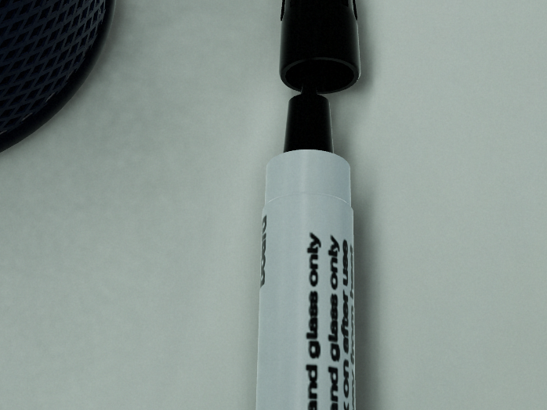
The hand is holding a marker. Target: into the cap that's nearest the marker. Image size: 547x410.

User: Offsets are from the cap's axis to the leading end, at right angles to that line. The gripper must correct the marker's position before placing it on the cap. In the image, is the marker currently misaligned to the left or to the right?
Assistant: To the left
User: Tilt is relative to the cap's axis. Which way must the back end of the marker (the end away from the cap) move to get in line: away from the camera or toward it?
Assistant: Away from the camera
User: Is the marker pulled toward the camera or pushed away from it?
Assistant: pulled
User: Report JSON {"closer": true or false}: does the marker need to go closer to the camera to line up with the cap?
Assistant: {"closer": false}
